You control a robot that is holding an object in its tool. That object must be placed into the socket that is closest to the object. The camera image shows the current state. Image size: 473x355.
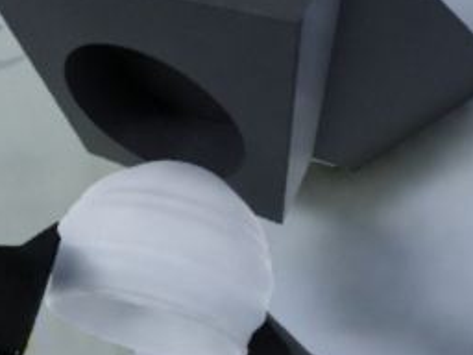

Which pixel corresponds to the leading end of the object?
[182, 189]
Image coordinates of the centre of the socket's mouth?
[152, 121]
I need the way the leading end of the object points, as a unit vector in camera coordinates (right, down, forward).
[0.24, -0.84, 0.49]
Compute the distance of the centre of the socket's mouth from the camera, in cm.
15.3 cm
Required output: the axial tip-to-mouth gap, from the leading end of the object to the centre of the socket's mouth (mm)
18.3 mm
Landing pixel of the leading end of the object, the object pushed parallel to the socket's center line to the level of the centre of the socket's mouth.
[207, 142]
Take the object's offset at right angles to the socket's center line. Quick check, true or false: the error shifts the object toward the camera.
True
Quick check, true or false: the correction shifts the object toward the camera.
False
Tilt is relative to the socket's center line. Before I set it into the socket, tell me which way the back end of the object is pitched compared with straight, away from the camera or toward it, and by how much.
Toward the camera by 11°
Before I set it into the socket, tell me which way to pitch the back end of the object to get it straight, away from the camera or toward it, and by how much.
Away from the camera by 11°
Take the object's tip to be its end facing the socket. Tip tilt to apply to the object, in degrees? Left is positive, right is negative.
-10°
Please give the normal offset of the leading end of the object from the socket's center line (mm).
20.5 mm
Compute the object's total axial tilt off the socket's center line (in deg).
15°
